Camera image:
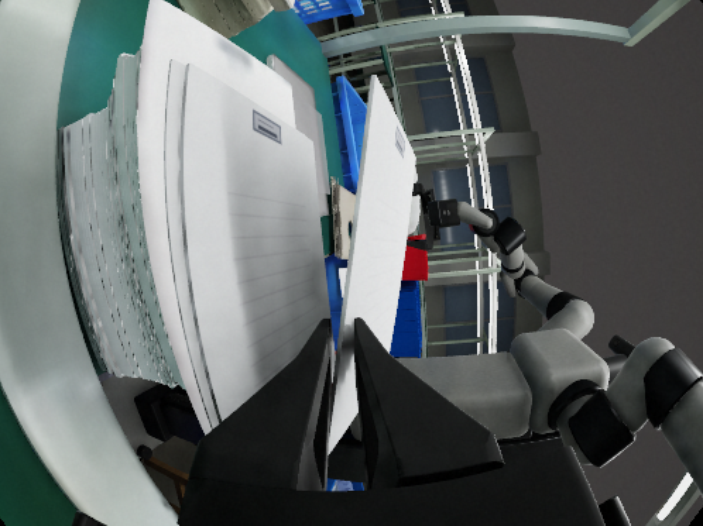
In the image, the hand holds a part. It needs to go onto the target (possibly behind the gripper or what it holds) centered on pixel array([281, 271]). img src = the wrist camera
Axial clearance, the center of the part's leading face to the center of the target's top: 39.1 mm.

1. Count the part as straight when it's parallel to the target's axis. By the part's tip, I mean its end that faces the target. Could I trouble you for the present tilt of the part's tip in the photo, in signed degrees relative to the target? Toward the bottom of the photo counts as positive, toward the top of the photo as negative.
-13°
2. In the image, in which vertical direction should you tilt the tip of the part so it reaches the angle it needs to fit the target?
Down
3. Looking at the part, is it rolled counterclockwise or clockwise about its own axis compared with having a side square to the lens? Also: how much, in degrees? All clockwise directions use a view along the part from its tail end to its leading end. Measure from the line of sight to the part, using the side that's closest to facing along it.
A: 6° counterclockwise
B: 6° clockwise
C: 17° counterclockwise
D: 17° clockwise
A
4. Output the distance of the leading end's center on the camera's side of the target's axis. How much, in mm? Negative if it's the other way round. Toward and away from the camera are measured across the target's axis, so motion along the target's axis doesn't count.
-34.2
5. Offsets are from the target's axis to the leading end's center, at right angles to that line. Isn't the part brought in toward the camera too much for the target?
No
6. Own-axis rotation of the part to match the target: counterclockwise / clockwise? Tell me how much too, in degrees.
Counterclockwise, 3°
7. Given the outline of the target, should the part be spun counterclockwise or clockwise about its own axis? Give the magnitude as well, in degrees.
Counterclockwise, 3°
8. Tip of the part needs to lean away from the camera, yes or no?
No
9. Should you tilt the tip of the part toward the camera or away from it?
toward
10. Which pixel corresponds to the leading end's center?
(382, 270)
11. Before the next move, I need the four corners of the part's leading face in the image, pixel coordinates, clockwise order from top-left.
(370, 74), (413, 157), (384, 366), (322, 456)
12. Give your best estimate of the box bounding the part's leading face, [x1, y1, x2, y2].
[322, 74, 413, 456]
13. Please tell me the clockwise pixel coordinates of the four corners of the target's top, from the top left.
(188, 60), (313, 141), (338, 374), (247, 491)
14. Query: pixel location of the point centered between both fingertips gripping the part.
(342, 329)
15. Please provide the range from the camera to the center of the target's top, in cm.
13.6 cm
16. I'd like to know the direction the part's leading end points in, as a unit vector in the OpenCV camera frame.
[-0.93, -0.14, 0.34]
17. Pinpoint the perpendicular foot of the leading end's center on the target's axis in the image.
(366, 265)
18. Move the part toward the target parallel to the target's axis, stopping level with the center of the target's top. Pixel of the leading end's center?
(312, 275)
